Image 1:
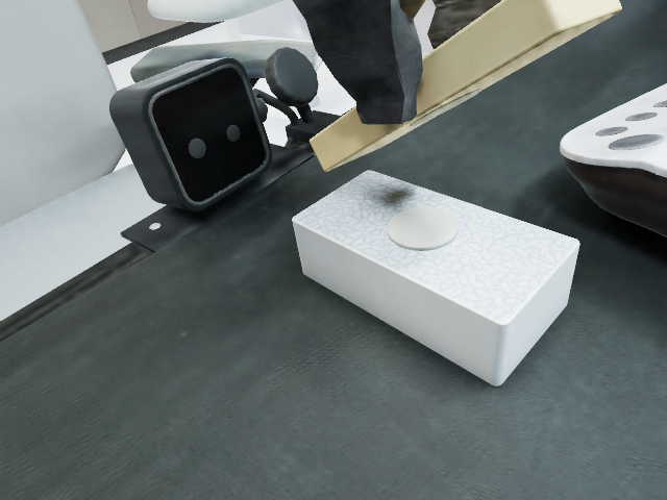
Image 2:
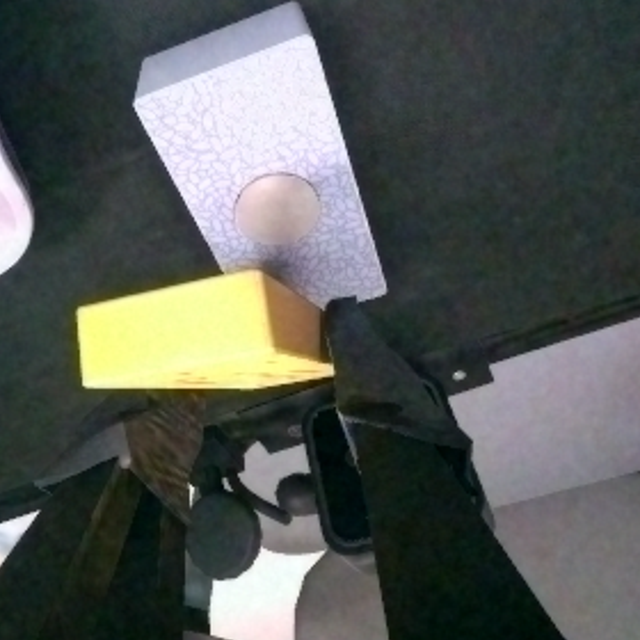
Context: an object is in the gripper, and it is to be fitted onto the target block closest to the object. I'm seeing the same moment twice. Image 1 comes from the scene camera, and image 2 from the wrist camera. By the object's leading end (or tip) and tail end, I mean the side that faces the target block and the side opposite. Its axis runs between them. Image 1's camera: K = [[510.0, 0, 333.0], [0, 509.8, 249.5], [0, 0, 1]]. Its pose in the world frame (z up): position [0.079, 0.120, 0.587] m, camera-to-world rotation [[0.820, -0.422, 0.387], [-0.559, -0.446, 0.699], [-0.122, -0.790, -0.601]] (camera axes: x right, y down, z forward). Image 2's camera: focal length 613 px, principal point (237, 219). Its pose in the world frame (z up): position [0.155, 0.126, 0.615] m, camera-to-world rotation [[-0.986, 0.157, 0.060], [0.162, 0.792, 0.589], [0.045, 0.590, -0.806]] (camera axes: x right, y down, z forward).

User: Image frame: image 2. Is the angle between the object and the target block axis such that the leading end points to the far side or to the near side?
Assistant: Near side
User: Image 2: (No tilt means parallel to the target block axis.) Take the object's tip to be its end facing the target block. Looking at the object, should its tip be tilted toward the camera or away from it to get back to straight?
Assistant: away
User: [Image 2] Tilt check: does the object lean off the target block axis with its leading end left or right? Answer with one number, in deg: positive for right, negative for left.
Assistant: -2
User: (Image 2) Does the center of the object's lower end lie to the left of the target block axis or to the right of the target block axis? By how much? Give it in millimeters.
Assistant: Left, 8 mm
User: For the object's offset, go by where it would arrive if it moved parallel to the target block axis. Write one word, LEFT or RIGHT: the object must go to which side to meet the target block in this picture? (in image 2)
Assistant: RIGHT
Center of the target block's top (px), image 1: (422, 225)
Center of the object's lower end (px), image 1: (445, 108)
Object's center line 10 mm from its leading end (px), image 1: (428, 70)
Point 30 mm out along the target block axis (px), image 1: (420, 120)
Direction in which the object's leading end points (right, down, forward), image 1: [0.44, 0.89, 0.09]
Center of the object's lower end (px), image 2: (249, 316)
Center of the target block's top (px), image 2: (278, 212)
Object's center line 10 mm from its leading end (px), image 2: (258, 373)
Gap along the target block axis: 30 mm
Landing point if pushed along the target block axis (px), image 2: (241, 217)
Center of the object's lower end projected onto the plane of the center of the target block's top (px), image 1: (444, 214)
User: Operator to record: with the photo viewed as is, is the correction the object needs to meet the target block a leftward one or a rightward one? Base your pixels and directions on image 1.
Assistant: Leftward
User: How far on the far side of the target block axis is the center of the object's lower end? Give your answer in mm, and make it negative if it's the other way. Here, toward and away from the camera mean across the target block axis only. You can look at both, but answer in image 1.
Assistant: 5
